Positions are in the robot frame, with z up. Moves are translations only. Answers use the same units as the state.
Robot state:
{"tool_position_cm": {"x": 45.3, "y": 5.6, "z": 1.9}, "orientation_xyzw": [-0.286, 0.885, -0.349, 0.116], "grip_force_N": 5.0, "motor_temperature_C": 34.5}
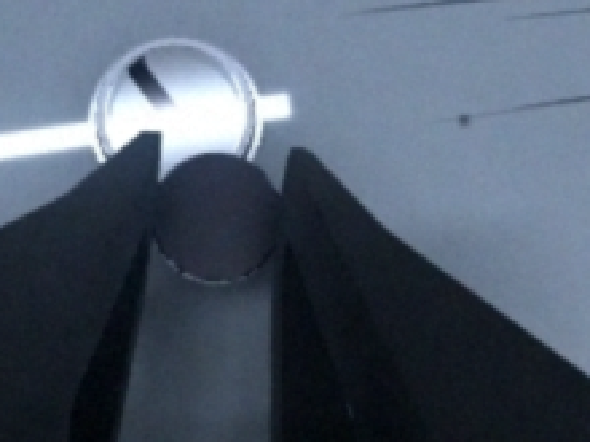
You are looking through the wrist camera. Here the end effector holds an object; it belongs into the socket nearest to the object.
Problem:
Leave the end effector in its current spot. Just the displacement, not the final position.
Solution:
{"x": 0.0, "y": 0.0, "z": 0.0}
